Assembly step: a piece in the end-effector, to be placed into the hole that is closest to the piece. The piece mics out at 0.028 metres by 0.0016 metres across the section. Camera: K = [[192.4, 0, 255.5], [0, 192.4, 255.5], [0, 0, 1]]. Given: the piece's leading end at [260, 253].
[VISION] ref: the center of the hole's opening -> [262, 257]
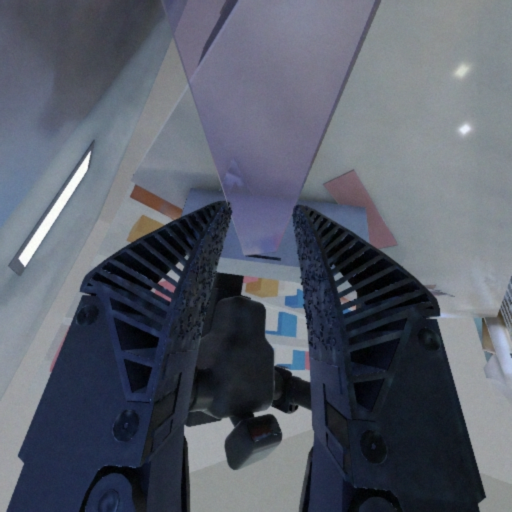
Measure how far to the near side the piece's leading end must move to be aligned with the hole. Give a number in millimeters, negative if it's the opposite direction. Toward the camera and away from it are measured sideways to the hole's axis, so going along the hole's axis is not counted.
-2
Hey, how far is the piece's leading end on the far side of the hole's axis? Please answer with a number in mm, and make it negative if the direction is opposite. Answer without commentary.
-2
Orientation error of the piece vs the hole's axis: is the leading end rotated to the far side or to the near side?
far side
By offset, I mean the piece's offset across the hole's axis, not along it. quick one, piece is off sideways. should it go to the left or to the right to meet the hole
to the right
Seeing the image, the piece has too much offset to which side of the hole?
The left
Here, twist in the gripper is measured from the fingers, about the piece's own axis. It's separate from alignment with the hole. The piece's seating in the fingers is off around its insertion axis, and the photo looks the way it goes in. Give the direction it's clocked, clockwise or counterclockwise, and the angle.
counterclockwise, 11°
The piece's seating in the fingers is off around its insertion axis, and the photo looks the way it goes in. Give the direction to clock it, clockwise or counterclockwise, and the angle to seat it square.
clockwise, 11°
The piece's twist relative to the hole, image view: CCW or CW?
CCW
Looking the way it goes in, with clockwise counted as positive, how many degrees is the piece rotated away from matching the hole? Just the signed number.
-15
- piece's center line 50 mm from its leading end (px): [261, 236]
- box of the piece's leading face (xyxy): [244, 250, 275, 256]
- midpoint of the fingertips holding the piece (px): [263, 194]
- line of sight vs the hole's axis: 23 degrees
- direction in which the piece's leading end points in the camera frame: [0.01, 0.21, 0.98]
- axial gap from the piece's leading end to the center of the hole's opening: 11 mm
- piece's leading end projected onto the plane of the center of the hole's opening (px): [259, 258]
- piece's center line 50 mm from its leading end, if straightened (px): [261, 221]
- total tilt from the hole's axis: 11 degrees
